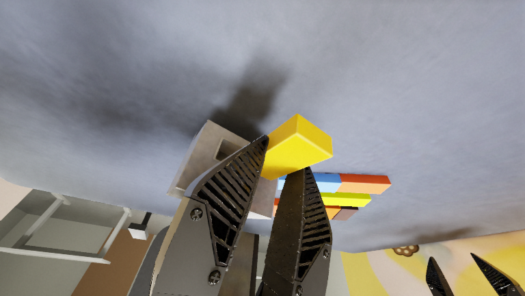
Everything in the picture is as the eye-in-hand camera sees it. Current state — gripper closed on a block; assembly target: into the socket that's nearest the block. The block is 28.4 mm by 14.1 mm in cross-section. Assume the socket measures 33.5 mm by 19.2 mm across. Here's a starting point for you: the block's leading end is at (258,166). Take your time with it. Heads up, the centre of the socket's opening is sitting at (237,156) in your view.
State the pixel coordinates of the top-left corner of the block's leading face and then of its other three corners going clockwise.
(244,151), (273,165), (271,181), (240,167)

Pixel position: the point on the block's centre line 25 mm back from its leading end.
(277,155)

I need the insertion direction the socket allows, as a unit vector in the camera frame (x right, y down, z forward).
[-0.57, 0.31, 0.76]

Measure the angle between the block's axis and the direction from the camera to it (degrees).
38

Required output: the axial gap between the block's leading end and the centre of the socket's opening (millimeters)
13.2

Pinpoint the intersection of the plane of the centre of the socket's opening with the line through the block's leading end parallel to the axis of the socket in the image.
(249,170)

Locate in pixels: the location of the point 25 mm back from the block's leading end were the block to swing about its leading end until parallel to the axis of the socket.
(278,158)

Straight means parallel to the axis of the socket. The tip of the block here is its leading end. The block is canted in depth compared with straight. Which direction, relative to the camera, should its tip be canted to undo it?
Away from the camera

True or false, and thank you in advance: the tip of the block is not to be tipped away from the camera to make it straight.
False

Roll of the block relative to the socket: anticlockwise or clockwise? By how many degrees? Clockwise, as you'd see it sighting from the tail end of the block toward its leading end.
0°

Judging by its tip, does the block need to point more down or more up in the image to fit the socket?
up

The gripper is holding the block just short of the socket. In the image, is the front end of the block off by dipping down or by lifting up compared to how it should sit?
down

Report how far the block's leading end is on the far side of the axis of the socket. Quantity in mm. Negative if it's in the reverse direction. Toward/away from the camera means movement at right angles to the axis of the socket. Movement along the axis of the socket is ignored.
5.3
